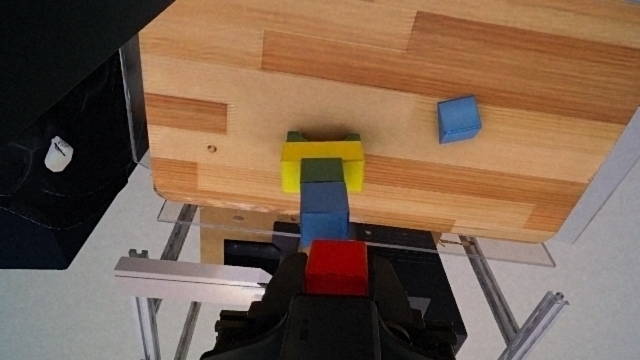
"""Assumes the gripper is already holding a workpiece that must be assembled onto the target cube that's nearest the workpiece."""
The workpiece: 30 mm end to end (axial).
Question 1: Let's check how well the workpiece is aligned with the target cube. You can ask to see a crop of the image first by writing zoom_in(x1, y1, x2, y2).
zoom_in(260, 190, 430, 360)
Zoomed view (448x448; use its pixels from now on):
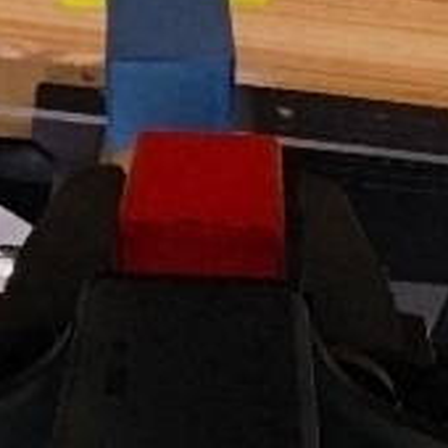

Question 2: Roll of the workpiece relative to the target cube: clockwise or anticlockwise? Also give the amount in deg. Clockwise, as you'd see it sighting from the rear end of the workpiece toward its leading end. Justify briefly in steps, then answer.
Across its leading end, its midline runs from [134, 188] to [278, 194]
Matched to the target cube, that would run from [134, 188] to [278, 194]
So it's rolled about 0°
=> 0°

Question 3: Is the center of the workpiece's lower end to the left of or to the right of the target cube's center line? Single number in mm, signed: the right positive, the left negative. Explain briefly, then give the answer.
Leading end at [206, 191], target cube at [170, 107]
Gap along the axis ≈ 25.4 mm
Pushed straight on, it lands at [200, 107]
Its miss has a component of 29.3 px to the right
Scale that way ≈ 4.43 px/mm
Offset = 29.3 / 4.43 = 6.6 mm
=> 6.6

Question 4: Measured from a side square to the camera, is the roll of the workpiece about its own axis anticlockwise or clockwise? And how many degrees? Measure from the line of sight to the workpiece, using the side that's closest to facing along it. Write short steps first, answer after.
Across its leading end, its midline runs from [134, 188] to [278, 194]
Square to the camera, that would run from [134, 185] to [278, 196]
So it's rolled about 2° anticlockwise
=> 2° anticlockwise

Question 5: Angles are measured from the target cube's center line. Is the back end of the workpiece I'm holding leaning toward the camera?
Yes.

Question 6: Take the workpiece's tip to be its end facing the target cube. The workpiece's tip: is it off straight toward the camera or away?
Away, by 13°.

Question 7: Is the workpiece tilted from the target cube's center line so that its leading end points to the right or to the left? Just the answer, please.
Right

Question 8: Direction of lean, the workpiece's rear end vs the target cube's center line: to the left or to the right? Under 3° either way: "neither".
Left
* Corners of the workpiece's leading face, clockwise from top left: [134, 127], [281, 133], [275, 252], [135, 245]
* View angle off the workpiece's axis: 34°
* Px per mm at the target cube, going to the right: 4.4
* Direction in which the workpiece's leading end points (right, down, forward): [0.08, -0.38, 0.92]
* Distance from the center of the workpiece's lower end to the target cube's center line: 6.7 mm
